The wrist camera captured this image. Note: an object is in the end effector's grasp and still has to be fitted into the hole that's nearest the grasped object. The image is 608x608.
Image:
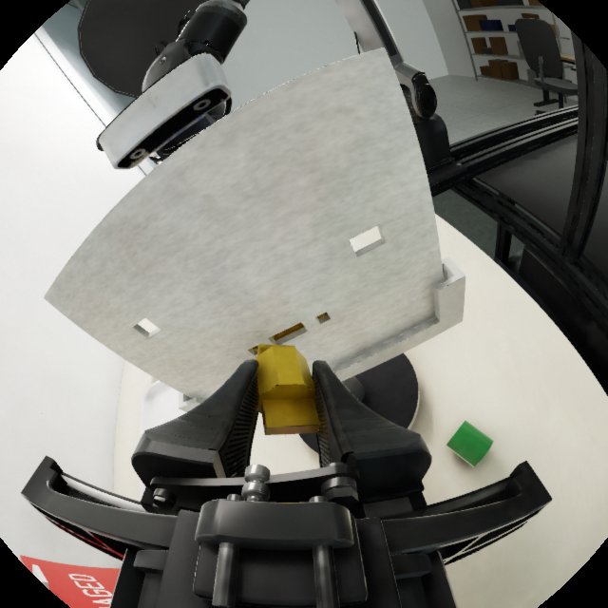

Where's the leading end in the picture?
(276, 348)

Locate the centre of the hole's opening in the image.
(288, 335)

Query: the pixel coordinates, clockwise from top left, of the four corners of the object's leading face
(258, 342), (295, 344), (293, 354), (257, 353)

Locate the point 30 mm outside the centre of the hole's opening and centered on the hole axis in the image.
(297, 378)

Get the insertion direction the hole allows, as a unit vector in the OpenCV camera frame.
[-0.19, -0.67, 0.71]

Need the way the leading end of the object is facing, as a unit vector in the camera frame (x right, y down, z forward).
[-0.20, -0.48, 0.85]

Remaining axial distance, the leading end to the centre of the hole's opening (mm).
12.7 mm

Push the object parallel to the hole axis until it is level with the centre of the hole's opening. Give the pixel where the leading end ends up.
(273, 331)

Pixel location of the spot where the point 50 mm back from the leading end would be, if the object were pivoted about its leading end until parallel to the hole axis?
(291, 437)

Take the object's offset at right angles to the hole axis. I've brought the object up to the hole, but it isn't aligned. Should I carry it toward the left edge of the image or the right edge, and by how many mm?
The right edge, 7.9 mm

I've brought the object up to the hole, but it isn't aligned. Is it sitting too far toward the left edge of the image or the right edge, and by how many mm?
The left edge, 7.9 mm

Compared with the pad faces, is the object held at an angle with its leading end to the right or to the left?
Left

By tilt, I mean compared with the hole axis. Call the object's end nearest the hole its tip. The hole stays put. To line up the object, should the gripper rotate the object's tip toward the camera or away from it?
Rotate the tip 13.7° toward the camera.

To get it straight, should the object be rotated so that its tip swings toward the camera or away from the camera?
Toward the camera

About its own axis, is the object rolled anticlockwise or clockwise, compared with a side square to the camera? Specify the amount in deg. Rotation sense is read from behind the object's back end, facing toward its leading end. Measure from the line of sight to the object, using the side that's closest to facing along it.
Clockwise, 15.9 degrees

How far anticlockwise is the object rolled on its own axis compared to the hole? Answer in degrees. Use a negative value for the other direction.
-40.5

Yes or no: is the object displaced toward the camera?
Yes

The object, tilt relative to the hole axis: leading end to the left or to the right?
Left
